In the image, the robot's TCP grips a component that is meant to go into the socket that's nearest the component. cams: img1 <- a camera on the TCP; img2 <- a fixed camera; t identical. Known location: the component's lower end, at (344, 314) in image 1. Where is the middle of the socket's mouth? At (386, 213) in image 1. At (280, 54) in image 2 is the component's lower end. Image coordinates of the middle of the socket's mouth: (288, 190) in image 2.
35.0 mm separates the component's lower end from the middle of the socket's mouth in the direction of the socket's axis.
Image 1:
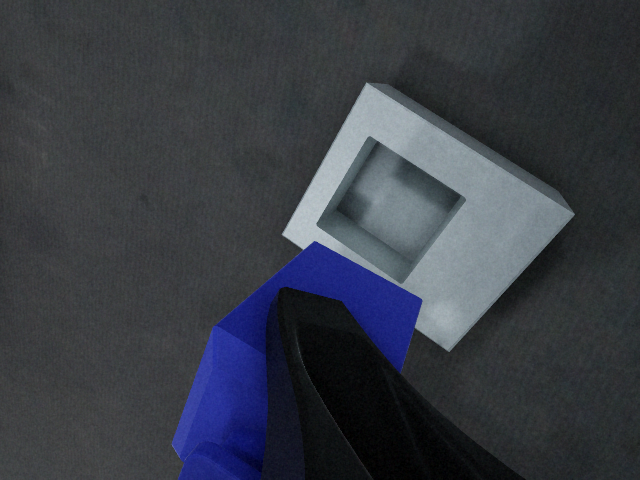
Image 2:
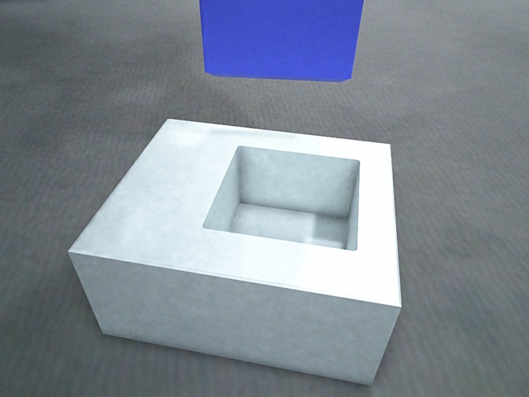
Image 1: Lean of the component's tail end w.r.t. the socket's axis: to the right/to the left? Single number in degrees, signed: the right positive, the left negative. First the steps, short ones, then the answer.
Leading end at (344, 314)
50 mm back along its center line: (294, 391)
If it were straight, that would be at (294, 392)
The difference has a component of 0.2 px to the right
At about 3.26 px/mm, that's 0.2 / 3.26 = 0.1 mm
Its tail end leans asin(0.1 / 50) = 0° that way
Answer: 0
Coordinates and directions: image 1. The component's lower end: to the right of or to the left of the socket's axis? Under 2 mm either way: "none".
left
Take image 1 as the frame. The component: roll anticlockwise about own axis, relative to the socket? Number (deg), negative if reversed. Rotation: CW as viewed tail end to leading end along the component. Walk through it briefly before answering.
Across its leading end, its midline runs from (295, 286) to (395, 343)
Matched to the socket, that would run from (298, 281) to (392, 348)
So it's rolled about 7° anticlockwise
Answer: +7
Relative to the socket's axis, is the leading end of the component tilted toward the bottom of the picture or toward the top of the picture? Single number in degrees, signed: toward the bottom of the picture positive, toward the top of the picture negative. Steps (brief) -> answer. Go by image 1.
Leading end at (344, 314)
50 mm back along its center line: (294, 391)
If it were straight, that would be at (294, 392)
The difference has a component of 0.9 px toward the top of the picture
At about 2.87 px/mm, that's 0.9 / 2.87 = 0.3 mm
Its tail end leans asin(0.3 / 50) = 0° that way
Answer: 0
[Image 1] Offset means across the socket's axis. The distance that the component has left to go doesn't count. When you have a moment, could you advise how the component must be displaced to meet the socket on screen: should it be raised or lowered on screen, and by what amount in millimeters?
Raised, 32.8 mm
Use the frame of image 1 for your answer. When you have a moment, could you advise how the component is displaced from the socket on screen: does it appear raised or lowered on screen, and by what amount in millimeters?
Lowered, 32.8 mm
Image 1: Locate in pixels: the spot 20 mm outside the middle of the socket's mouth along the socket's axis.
(375, 225)
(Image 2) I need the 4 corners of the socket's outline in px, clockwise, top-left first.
(238, 145), (360, 160), (357, 251), (201, 227)
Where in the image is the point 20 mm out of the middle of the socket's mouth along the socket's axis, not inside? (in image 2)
(292, 141)
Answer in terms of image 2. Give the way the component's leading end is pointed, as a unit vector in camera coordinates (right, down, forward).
[-0.02, 0.76, 0.65]
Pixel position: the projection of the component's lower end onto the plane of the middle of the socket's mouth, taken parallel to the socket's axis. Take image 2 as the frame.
(276, 138)
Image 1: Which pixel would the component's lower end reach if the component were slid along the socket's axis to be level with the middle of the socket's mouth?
(366, 279)
